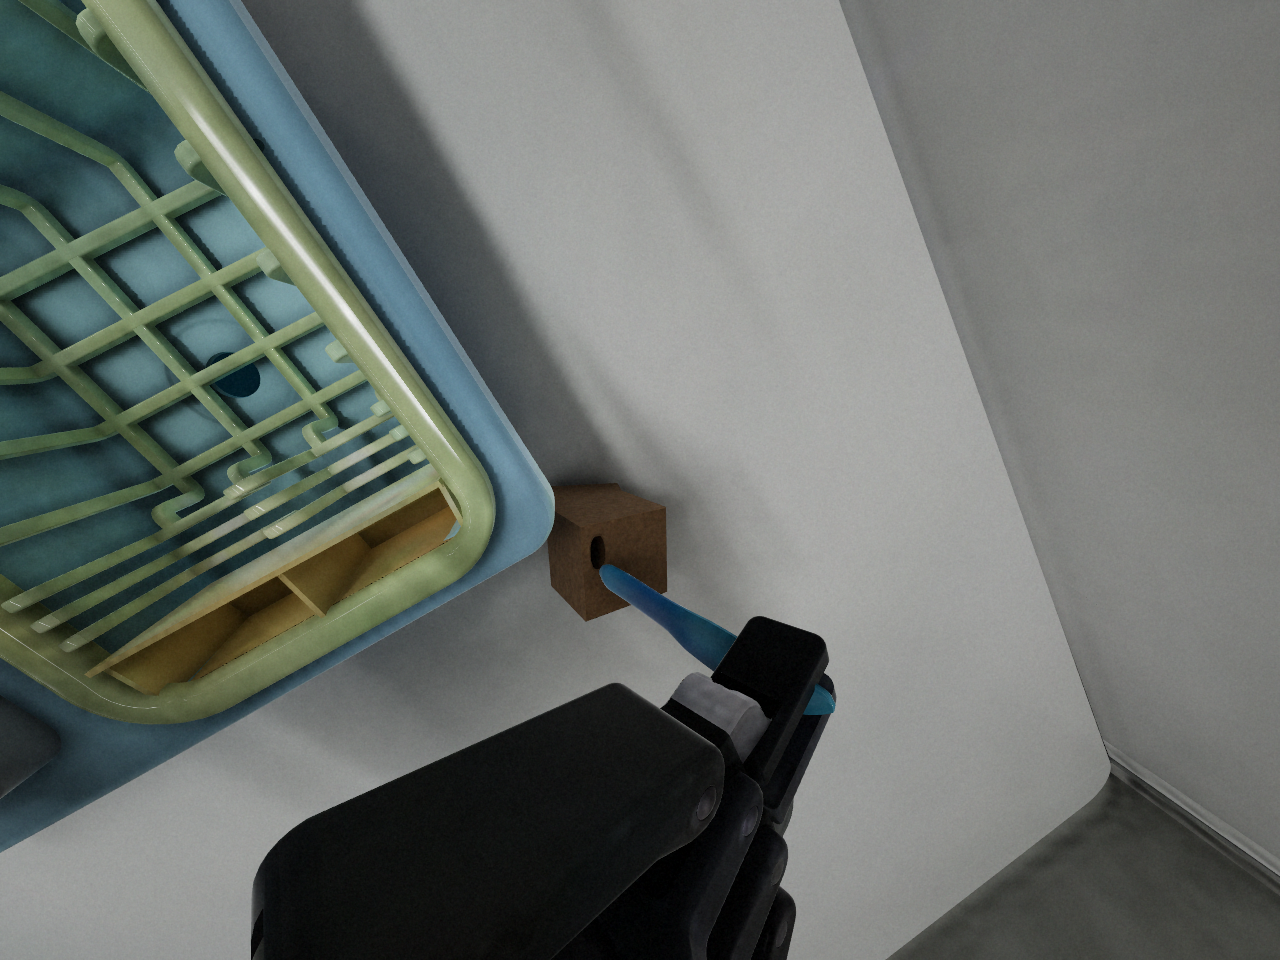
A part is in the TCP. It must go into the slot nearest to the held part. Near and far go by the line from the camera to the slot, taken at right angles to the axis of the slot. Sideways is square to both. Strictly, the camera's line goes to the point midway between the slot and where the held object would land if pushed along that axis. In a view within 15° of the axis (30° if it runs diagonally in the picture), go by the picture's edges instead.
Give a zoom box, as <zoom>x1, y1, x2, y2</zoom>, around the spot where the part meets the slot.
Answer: <zoom>570, 520, 680, 630</zoom>
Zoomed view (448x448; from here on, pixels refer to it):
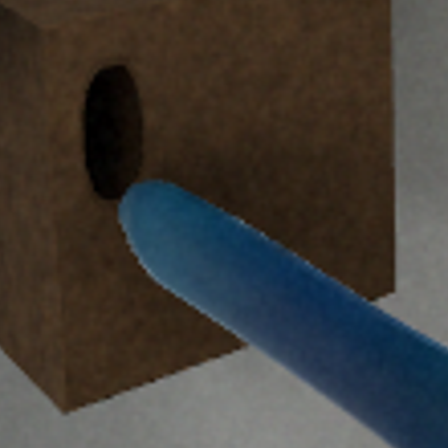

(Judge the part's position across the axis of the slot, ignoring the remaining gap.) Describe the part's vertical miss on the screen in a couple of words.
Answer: Too far down

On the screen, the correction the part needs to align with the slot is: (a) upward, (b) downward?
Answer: (a) upward

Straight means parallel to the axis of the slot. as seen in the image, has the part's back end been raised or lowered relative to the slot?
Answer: it's been raised.

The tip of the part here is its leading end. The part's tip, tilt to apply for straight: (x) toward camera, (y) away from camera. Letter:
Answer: y

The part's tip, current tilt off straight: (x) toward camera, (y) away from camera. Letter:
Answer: x

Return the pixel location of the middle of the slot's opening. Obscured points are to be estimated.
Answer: (113, 133)

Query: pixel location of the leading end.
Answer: (126, 209)

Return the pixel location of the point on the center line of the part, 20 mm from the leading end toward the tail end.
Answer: (234, 279)

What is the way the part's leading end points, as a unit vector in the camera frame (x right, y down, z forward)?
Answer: [-0.61, -0.17, 0.78]

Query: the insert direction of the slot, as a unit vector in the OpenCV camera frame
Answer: [-0.55, -0.17, 0.82]

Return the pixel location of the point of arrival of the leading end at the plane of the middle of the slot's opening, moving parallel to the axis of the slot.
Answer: (97, 187)

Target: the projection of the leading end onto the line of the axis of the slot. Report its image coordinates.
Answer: (143, 153)

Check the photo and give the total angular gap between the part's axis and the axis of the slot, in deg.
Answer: 4
